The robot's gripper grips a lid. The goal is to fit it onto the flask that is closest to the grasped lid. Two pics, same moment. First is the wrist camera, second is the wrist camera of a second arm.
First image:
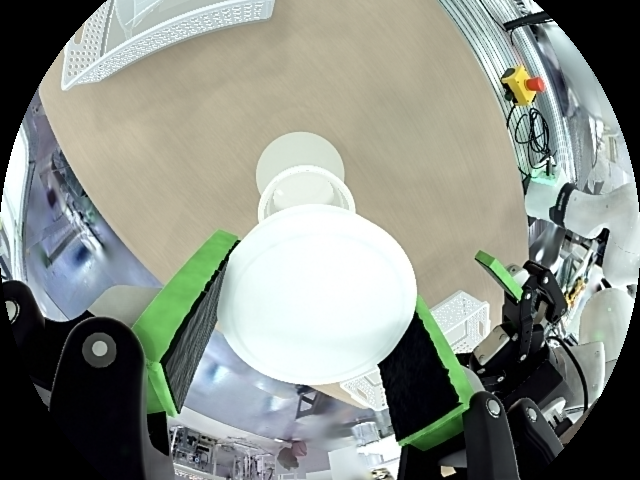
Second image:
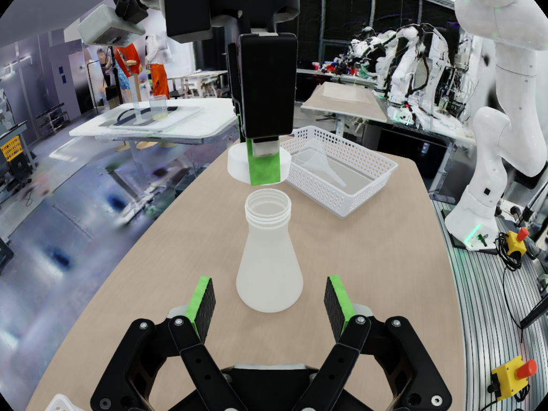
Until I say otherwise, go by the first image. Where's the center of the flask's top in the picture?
(306, 218)
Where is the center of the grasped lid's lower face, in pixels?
(314, 288)
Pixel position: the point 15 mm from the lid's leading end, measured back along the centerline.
(318, 314)
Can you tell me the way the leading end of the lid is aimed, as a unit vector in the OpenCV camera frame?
[-0.10, -0.25, 0.96]
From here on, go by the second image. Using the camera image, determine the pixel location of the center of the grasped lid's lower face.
(258, 170)
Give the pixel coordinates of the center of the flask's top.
(268, 201)
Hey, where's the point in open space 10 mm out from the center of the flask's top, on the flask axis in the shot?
(267, 193)
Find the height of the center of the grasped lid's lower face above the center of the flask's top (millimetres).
39.5 mm
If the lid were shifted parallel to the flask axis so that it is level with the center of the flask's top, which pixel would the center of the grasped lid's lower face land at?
(259, 205)
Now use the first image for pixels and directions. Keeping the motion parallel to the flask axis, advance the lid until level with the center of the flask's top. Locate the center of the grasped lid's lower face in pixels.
(307, 239)
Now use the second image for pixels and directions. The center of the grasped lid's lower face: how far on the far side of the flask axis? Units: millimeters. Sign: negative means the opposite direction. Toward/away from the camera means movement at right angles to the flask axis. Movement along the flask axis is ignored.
-5.7
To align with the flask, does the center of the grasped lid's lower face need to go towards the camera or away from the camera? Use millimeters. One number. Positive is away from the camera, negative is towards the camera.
5.7
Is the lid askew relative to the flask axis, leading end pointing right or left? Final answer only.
Left
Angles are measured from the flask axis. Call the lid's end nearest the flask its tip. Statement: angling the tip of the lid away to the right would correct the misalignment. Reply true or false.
true
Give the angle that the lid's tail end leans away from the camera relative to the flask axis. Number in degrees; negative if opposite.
5
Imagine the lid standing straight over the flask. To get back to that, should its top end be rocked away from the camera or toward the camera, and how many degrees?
Toward the camera, 5 degrees.
